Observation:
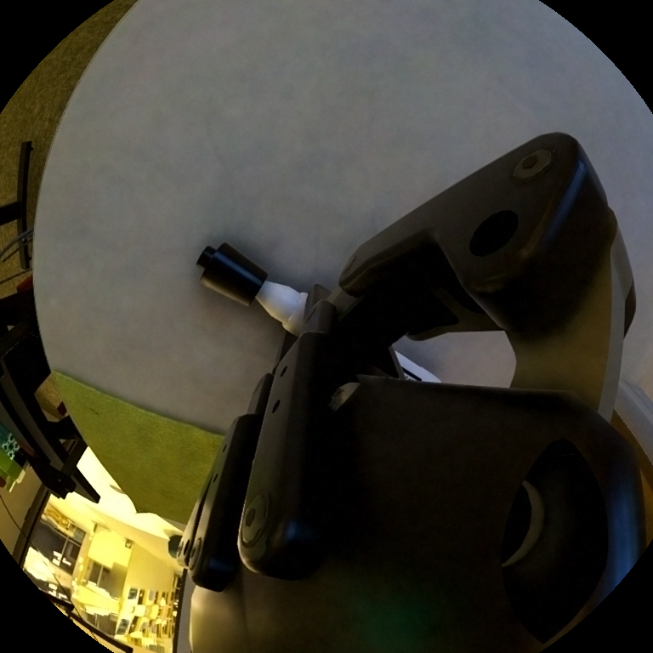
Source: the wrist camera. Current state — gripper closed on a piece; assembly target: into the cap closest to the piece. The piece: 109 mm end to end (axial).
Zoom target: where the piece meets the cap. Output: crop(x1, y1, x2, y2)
crop(220, 240, 320, 340)
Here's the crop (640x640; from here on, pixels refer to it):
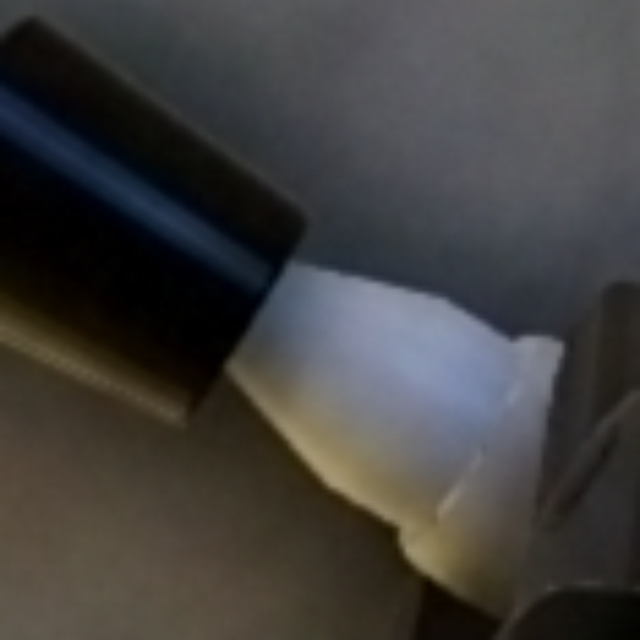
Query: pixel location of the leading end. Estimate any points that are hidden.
[255, 313]
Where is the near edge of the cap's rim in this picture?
[251, 324]
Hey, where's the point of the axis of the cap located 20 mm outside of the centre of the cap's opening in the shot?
[501, 475]
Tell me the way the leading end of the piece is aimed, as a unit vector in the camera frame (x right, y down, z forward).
[-0.81, -0.49, -0.33]
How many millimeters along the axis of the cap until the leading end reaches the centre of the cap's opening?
0 mm
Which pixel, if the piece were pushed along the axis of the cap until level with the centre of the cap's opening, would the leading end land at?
[251, 311]
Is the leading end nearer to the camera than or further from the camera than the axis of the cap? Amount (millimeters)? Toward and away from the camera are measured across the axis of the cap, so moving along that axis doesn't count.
Can't tell exactly from this view: somewhere between 8 mm nearer and 19 mm further. I'd look again from closer, or from another side.
